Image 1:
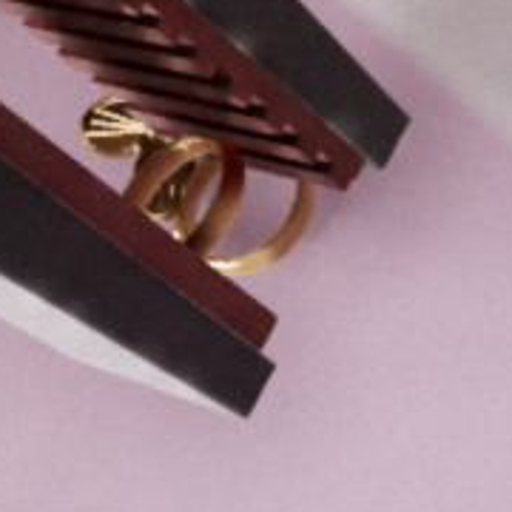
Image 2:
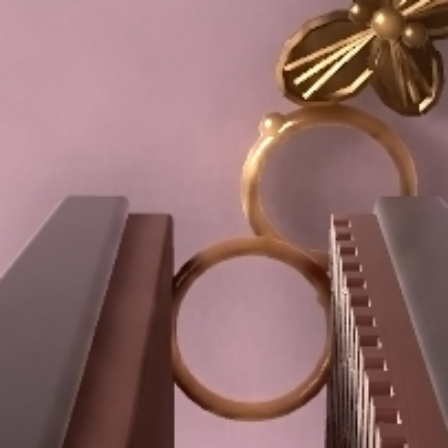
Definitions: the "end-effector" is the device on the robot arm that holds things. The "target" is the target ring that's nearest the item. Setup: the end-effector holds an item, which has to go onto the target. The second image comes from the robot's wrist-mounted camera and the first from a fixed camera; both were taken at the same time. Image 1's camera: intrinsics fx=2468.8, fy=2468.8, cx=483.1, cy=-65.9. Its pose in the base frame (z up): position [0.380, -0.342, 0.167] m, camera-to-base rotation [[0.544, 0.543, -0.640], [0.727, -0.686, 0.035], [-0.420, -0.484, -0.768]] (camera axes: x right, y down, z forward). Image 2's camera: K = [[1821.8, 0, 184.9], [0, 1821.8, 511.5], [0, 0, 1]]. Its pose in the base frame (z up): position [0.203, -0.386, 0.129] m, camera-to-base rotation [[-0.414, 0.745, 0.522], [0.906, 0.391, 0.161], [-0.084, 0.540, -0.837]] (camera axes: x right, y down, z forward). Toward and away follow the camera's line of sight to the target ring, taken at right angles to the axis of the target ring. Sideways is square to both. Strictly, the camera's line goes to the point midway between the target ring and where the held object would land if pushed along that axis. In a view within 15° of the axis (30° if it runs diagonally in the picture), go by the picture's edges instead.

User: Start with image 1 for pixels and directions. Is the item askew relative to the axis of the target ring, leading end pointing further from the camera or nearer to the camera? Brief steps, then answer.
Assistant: If it were straight, the item would be seen about 40° from end-on
It's seen about 56° from end-on
Its tail end leans 56 - 40 = 16° further from the camera, so its leading end points nearer to the camera
Final answer: Nearer
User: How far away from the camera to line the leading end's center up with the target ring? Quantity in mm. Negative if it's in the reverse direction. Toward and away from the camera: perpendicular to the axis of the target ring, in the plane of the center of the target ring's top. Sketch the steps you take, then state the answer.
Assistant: Image 1: leading end at [188, 209], target ring at [235, 200]
Image 2: leading end at [256, 324], target ring at [324, 192]
Let g be the gap along the axis, d the offset away from image 1's camera, and s the offset downward in image 1
s ≈ 2.8 mm
In image 1 it looks 2.4 mm out along the axis: 0.64 g + 0.77 d - 0.01 s = 2.4
In image 2 it looks 9.0 mm out along the axis: 0.39 g - 0.9 d - 0.22 s = 9.0
Solving: g = 10.9 mm, d = -5.9 mm
Final answer: 5.9
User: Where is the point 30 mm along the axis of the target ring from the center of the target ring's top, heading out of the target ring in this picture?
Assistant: [33, 37]
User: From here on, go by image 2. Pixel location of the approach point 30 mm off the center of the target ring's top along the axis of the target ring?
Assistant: [313, 397]
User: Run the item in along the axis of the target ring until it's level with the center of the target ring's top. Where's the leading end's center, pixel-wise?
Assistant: [263, 256]
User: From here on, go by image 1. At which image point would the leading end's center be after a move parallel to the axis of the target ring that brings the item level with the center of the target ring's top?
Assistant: [257, 262]
